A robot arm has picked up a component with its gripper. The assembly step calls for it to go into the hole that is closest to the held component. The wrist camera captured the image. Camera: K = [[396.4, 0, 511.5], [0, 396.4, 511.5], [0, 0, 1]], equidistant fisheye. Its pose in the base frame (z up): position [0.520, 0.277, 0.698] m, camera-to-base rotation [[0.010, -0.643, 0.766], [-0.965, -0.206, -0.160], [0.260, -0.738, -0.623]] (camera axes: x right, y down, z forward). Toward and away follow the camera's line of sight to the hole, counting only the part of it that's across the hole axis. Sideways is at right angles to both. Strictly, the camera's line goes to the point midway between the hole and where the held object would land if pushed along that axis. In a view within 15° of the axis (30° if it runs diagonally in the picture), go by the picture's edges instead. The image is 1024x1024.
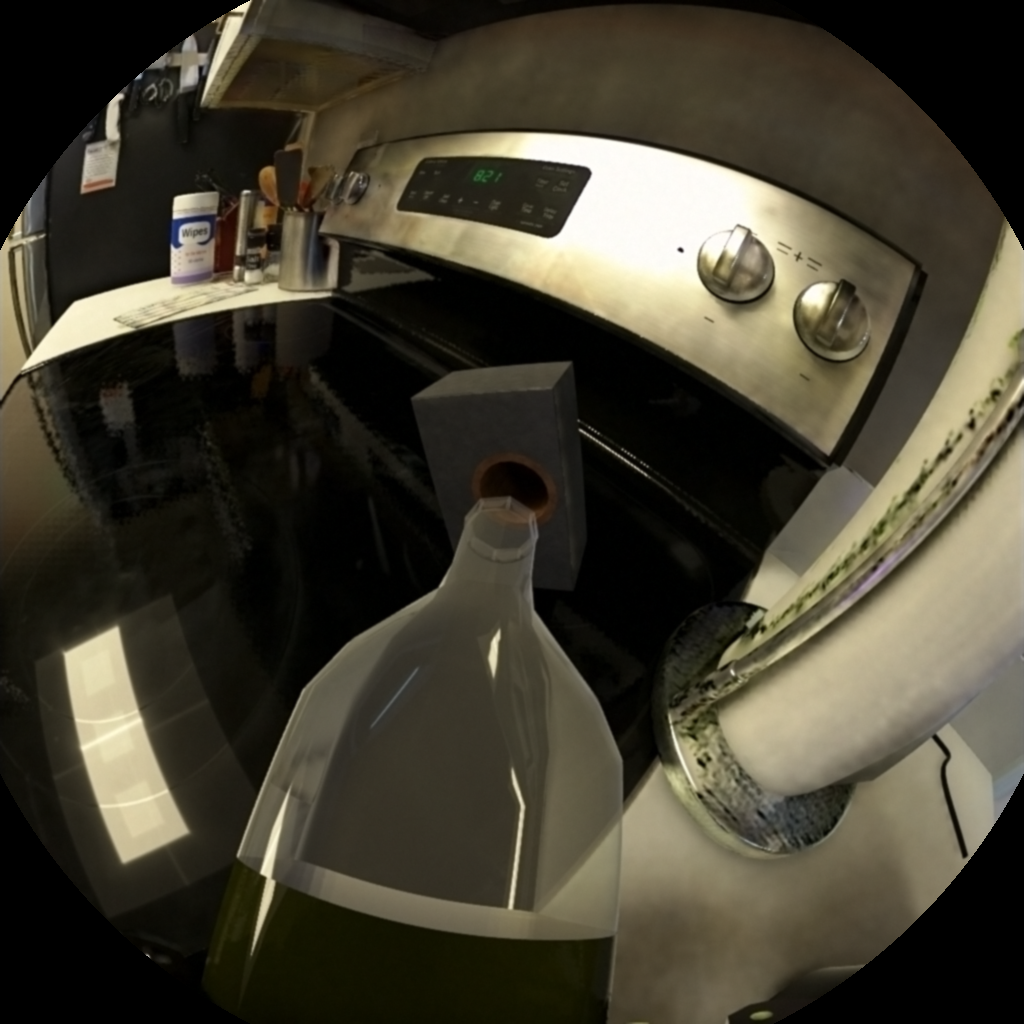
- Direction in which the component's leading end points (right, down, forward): [0.12, -0.60, 0.79]
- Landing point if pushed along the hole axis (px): [528, 478]
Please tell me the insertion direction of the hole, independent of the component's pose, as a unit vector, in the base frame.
[0.95, -0.30, 0.00]
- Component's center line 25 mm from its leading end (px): [490, 578]
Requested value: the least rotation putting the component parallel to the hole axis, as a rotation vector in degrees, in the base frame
[0, -1, -11]
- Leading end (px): [501, 525]
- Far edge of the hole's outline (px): [499, 517]
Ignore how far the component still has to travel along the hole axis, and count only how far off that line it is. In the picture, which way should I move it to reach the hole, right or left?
left
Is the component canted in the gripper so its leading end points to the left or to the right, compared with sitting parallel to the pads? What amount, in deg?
1 deg right
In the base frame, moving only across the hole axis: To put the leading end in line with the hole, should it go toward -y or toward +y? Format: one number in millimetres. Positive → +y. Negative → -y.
4
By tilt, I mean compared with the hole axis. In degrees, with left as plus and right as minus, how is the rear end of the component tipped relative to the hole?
-10°
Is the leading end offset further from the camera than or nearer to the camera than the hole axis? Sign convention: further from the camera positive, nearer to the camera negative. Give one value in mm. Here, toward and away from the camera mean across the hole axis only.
-10
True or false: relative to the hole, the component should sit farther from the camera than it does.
True
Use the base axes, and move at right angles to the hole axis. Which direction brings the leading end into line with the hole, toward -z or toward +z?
-z
